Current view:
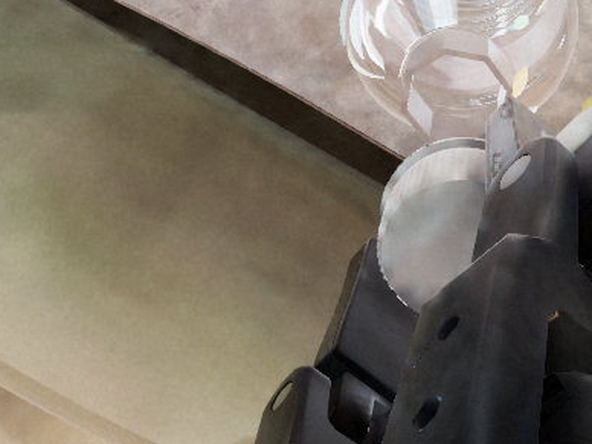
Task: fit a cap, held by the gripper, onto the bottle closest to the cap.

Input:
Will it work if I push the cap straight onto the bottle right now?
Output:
Not yet. Tilt the cap's tail end 11.8 degrees away from the viewer, pivoting on its leading end. Shift the cap 0.27 cm to the left and 0.79 cm toward the viewer. Then push it straight on.
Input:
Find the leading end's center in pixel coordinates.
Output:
[464, 216]
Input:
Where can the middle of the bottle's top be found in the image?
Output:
[456, 100]
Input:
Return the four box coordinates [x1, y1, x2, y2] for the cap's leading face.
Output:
[380, 136, 548, 289]
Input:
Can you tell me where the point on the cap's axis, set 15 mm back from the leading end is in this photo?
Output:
[463, 254]
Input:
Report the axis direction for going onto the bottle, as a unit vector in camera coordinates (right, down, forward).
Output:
[0.06, -0.55, 0.83]
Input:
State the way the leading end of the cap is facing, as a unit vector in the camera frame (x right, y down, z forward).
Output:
[0.05, -0.37, 0.93]
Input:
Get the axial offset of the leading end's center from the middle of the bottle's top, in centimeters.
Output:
3.07 cm
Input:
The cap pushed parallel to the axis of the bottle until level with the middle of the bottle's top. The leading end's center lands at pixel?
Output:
[467, 133]
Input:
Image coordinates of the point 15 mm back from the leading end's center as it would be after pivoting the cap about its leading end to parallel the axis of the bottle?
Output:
[462, 270]
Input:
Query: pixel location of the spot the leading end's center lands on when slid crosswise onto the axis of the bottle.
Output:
[451, 179]
